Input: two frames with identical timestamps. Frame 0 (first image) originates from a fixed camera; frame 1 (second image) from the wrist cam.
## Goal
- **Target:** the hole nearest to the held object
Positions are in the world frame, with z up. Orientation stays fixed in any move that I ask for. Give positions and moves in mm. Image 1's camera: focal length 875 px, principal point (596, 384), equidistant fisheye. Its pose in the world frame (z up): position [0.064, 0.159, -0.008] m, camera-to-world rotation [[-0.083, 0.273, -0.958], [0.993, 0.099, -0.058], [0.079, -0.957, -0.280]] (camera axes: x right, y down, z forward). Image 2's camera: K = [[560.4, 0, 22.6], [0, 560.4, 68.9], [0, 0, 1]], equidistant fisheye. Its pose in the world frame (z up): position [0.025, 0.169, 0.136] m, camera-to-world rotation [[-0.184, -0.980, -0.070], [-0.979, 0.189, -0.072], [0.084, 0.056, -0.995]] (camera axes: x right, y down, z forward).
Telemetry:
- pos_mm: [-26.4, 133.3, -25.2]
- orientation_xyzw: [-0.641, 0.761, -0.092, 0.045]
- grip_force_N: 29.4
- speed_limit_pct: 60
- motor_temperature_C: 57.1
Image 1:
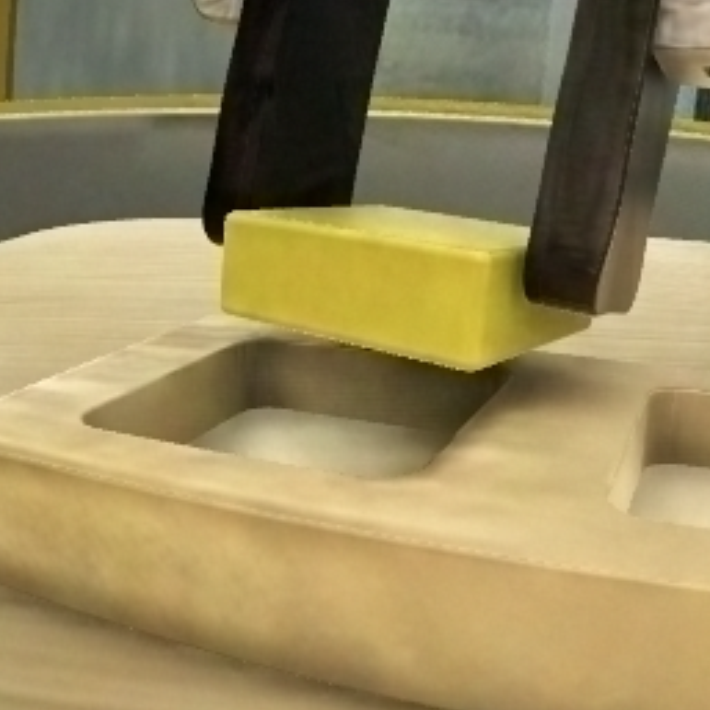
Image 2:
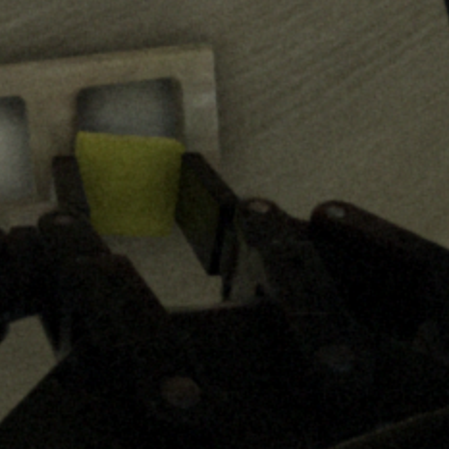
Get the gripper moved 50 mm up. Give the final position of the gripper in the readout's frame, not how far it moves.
[-26.4, 133.3, 24.8]
